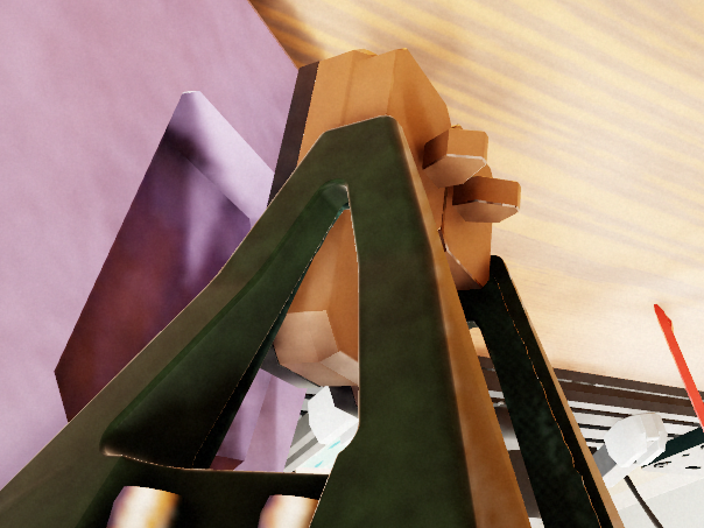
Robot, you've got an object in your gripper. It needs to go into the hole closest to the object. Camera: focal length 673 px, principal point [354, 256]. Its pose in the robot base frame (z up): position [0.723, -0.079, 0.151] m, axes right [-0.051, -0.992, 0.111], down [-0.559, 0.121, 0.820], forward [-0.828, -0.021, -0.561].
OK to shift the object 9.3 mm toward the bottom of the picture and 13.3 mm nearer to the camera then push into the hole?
Not yet. Swing the object's back end 7° toward the bottom of the picture, pivoting on its leading end. Twist it 3° clockwise, as seen from its back end. Then make that move, and guide it straight in.
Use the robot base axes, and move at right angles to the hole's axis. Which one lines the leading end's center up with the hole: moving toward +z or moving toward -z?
+z
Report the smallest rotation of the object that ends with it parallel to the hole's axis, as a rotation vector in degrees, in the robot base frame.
[-4, -4, -4]
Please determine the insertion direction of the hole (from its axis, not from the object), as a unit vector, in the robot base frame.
[-0.38, 0.85, -0.38]
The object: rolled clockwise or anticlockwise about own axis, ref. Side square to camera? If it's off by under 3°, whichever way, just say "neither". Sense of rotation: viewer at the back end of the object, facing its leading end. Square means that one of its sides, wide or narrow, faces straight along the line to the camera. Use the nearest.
Clockwise
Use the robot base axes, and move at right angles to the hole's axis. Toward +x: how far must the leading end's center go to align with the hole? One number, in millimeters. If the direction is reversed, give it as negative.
5.0
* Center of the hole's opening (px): [212, 293]
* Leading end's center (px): [341, 249]
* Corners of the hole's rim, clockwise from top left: [188, 79], [319, 222], [234, 491], [35, 411]
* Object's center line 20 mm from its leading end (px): [429, 235]
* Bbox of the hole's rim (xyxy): [35, 79, 319, 491]
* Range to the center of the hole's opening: 14.0 cm
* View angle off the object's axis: 57°
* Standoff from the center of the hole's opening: 22.5 mm
